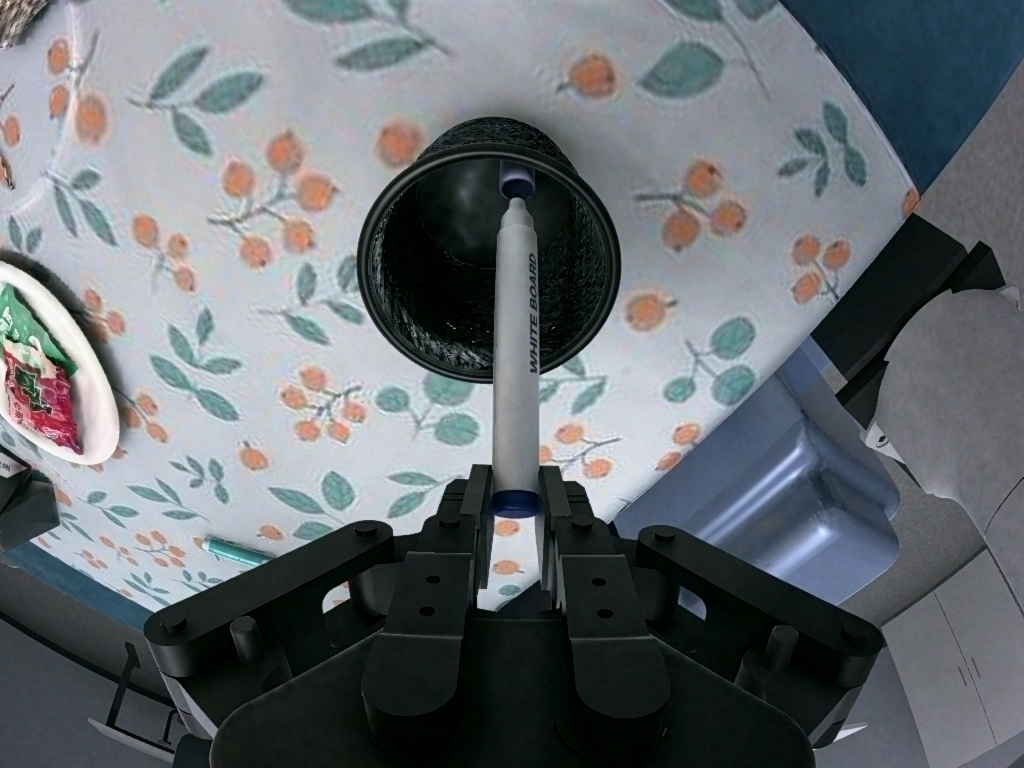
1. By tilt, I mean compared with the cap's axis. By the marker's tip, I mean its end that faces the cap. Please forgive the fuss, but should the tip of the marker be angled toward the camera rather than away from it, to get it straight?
Yes
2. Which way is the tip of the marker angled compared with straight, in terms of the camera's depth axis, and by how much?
Away from the camera, 7°
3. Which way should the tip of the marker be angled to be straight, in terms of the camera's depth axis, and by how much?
Toward the camera, 7°
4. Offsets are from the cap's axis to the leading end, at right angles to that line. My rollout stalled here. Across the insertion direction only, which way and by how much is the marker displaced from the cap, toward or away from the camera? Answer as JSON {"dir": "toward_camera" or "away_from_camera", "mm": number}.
{"dir": "toward_camera", "mm": 7}
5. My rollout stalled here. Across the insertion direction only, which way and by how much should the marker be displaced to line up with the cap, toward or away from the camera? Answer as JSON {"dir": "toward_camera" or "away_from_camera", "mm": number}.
{"dir": "away_from_camera", "mm": 7}
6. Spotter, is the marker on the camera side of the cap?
Yes
